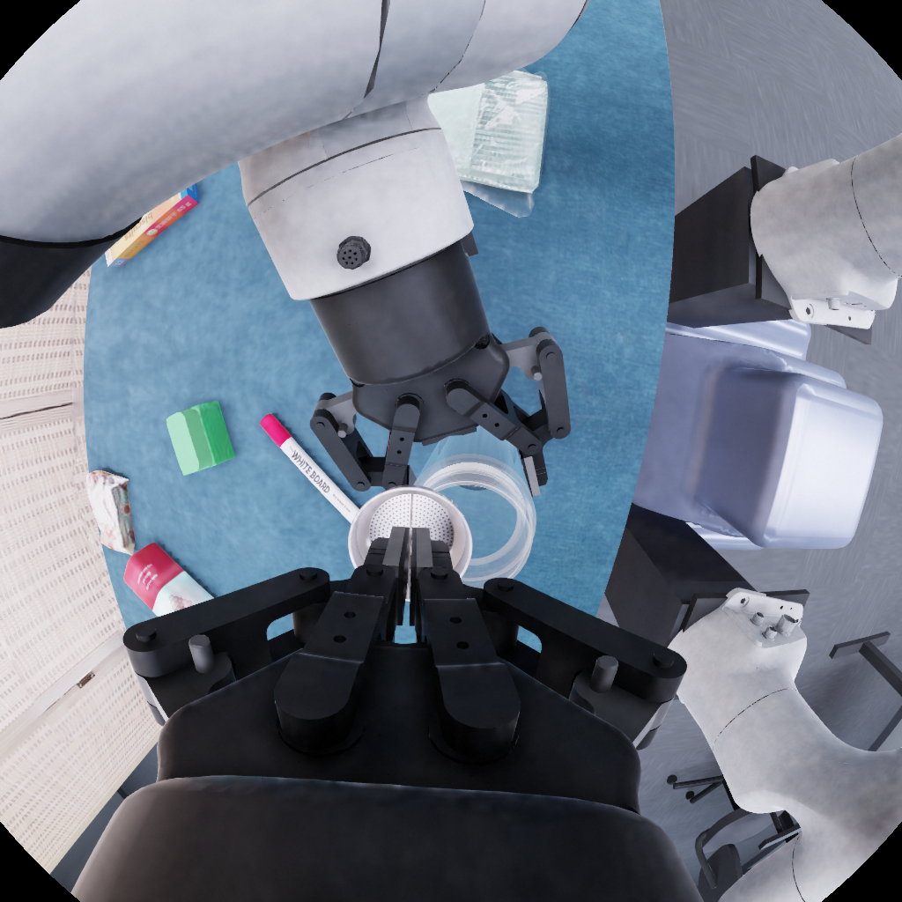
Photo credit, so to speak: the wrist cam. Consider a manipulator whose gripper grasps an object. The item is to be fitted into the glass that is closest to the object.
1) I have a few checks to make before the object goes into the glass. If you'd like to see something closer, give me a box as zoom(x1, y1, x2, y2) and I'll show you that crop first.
zoom(260, 370, 590, 700)
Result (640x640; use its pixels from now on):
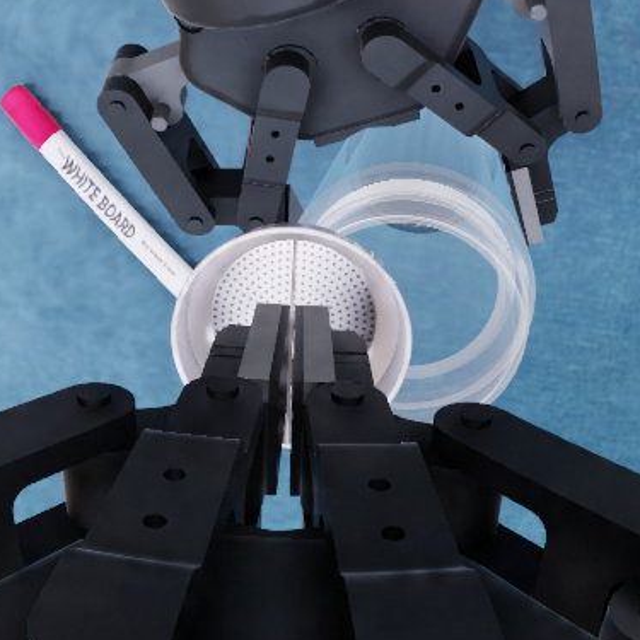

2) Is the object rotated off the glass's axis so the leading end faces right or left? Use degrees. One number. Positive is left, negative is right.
7

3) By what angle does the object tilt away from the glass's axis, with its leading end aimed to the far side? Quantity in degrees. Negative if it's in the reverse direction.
6

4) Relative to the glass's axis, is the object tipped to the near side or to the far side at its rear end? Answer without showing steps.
Near side

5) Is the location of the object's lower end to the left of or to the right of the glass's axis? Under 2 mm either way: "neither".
Left

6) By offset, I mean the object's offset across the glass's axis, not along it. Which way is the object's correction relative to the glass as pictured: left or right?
Right

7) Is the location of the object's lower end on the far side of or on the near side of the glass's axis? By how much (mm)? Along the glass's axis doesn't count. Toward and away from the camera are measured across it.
2 mm to the near side

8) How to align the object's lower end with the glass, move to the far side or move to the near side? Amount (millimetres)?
2 mm to the far side

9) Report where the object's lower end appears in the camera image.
(293, 319)

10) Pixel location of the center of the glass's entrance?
(401, 331)

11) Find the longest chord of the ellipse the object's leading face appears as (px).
185

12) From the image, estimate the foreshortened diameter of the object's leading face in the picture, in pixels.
170

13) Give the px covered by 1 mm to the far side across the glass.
3.7

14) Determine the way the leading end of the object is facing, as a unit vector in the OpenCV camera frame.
[-0.05, -0.16, 0.99]

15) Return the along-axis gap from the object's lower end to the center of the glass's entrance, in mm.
13

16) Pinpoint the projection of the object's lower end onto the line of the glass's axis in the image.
(398, 356)

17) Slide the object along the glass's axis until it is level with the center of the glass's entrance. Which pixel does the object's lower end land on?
(303, 297)

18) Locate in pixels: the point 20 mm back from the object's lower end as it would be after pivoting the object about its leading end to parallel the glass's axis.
(275, 360)
